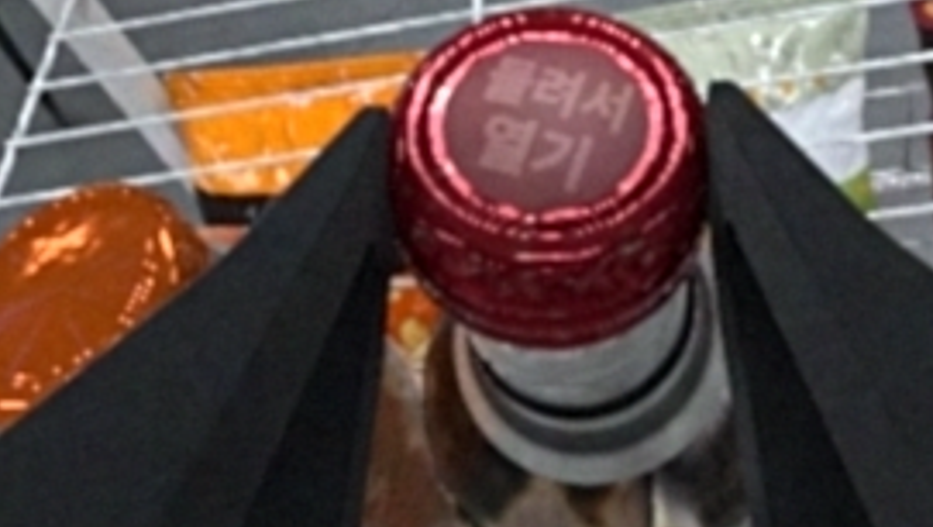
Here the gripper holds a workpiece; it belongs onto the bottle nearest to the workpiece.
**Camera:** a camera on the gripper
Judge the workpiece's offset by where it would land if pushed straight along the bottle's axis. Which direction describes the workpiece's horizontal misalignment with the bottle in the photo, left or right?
Right
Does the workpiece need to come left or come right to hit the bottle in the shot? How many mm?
Left, 0.9 mm
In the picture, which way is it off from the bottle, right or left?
right
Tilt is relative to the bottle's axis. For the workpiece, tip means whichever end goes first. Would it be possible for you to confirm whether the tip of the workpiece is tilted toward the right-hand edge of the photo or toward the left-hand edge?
It is tilted toward the left-hand edge.
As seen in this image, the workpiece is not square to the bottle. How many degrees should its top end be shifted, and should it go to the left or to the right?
9 degrees, to the left
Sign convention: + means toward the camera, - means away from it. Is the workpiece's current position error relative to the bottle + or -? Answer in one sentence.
The error is +.
